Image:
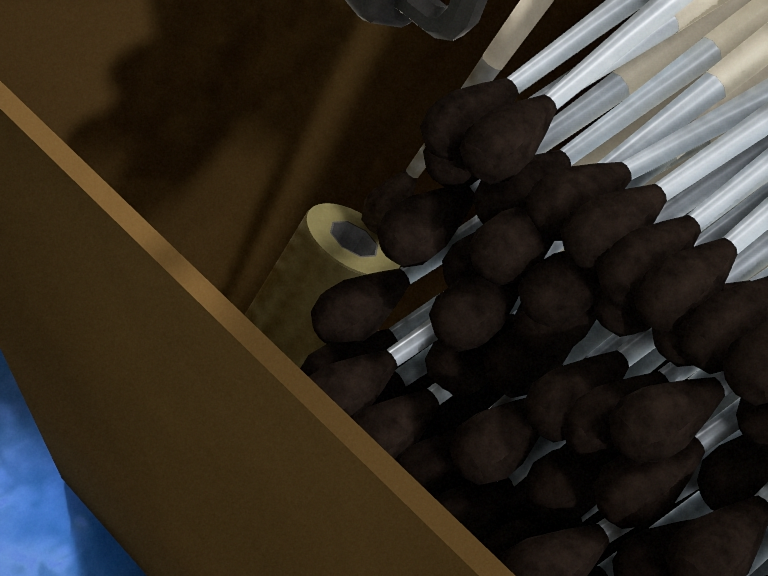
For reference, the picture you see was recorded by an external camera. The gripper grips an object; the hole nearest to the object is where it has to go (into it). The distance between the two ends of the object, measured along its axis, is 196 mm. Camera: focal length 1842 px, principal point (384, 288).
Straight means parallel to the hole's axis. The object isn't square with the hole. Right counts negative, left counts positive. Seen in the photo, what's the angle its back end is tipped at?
-3°
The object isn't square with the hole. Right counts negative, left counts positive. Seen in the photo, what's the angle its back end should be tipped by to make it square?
3°
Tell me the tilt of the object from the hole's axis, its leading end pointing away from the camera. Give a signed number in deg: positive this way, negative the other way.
-3
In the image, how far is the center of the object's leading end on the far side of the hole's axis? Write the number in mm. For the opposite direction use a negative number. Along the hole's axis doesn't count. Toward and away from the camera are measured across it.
+6.3
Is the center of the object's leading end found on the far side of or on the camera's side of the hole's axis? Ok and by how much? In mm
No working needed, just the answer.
6.3 mm to the far side
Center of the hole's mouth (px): (354, 238)
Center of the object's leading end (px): (372, 228)
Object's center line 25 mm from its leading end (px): (422, 159)
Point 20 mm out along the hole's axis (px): (390, 182)
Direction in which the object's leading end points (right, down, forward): [-0.53, 0.71, 0.46]
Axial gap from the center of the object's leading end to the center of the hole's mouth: 2.1 mm
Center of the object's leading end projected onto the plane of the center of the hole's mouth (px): (368, 234)
